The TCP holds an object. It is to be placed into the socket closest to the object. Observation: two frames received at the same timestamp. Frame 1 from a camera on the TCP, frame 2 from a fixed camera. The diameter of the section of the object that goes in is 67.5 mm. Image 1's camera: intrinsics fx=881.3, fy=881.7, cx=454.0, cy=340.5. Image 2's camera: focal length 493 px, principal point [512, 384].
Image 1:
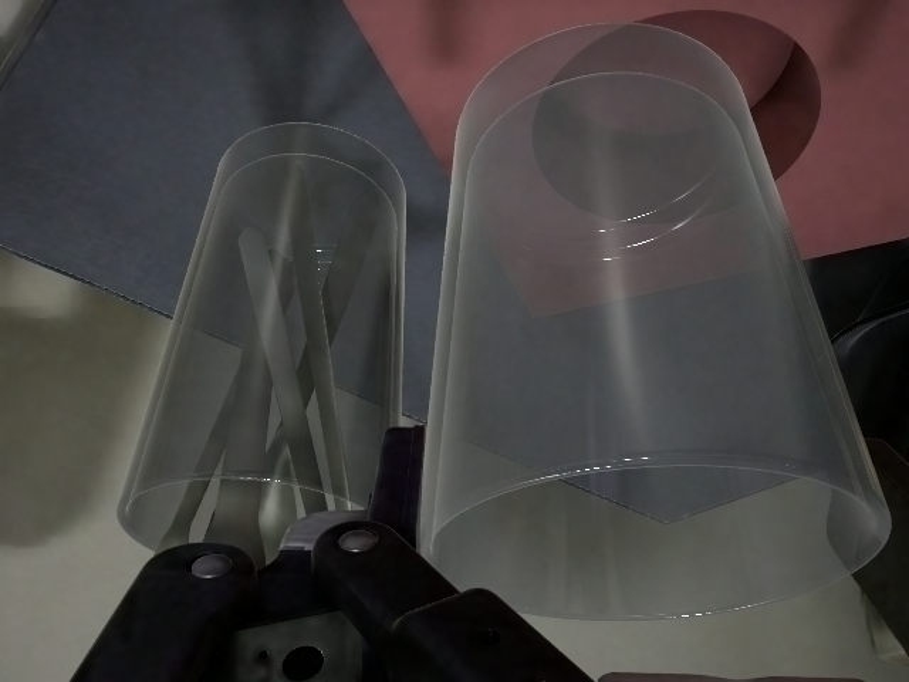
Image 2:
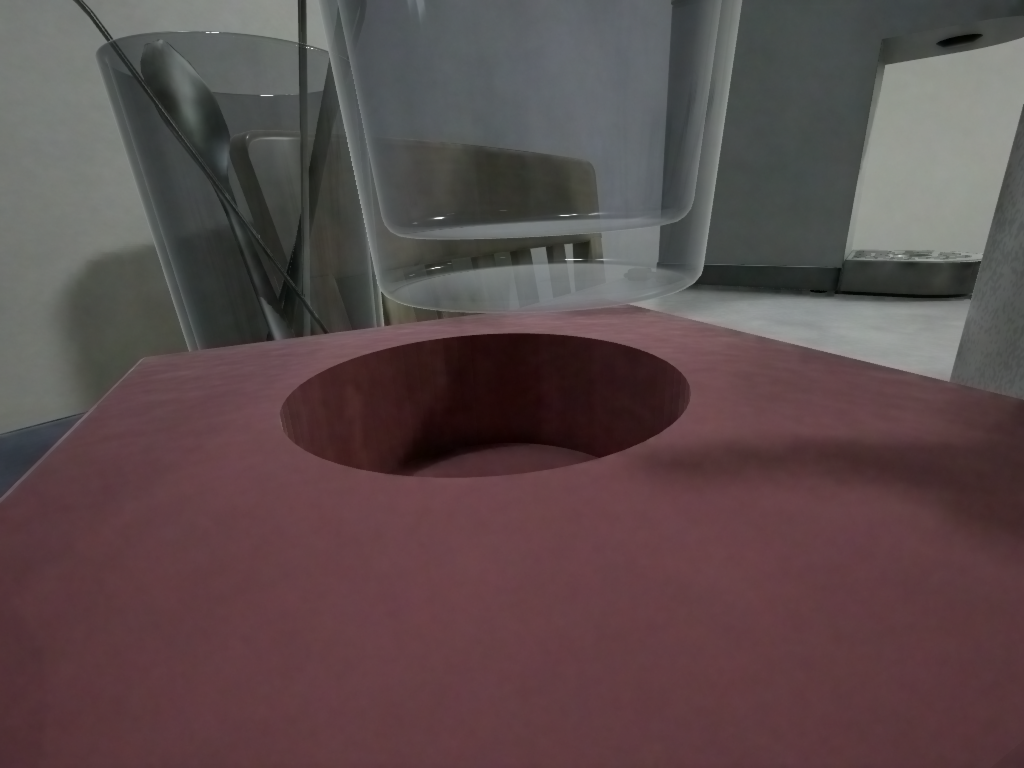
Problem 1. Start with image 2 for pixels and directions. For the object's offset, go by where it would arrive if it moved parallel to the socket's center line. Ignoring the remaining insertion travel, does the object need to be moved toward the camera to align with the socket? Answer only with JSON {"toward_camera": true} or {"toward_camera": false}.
{"toward_camera": true}

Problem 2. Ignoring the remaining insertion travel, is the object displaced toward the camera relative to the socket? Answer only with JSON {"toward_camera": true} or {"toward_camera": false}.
{"toward_camera": false}

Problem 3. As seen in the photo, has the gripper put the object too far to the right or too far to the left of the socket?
It has put it too far to the right.
